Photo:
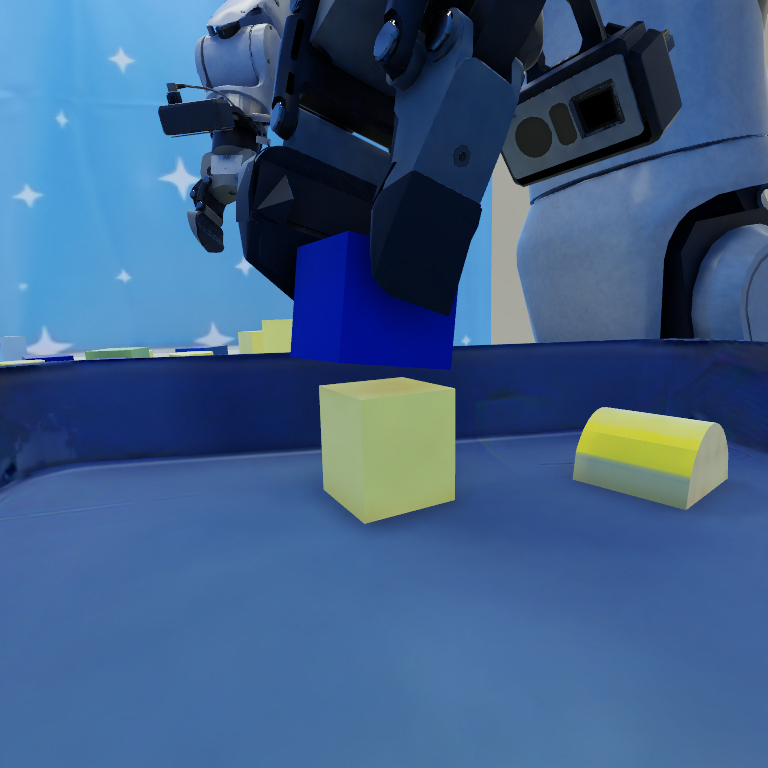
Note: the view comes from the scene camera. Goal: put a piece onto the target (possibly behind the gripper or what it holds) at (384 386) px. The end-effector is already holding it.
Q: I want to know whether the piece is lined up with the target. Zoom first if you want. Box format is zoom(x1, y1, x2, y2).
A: zoom(250, 260, 510, 520)
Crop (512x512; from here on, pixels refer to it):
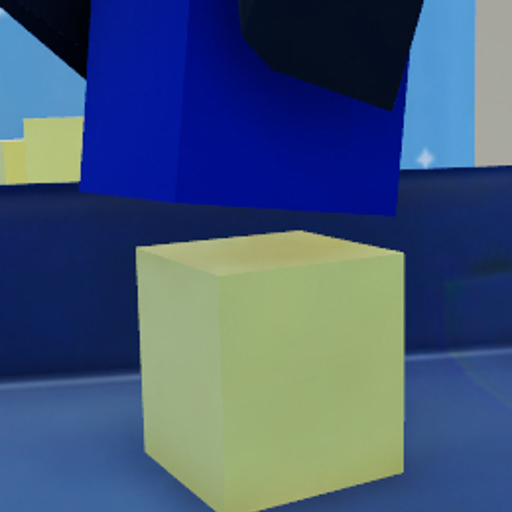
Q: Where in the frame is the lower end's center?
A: (236, 203)
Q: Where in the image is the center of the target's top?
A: (264, 249)
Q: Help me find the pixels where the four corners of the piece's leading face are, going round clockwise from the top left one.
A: (79, 191), (280, 204), (395, 216), (174, 203)
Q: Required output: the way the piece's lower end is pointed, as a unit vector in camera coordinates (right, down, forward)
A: [-0.08, 0.99, 0.06]
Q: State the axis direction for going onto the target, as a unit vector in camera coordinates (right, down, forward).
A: [0.02, 0.99, 0.15]
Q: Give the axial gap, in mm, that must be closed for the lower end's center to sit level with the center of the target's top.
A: 7 mm
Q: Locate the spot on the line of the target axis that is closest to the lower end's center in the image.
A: (263, 203)
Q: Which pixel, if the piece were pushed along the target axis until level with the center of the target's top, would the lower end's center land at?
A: (237, 250)
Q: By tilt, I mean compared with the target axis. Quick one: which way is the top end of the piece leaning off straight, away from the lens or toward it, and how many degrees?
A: Away from the lens, 5°
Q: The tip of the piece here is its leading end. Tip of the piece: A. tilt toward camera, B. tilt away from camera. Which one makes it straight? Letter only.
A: B
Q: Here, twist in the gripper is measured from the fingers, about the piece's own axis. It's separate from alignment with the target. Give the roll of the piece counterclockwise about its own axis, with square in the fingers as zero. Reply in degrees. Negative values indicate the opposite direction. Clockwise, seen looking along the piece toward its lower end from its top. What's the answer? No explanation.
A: 0
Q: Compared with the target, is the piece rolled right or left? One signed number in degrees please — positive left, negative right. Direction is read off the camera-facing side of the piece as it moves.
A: -6
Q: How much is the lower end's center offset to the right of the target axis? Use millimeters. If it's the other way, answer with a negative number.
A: -4
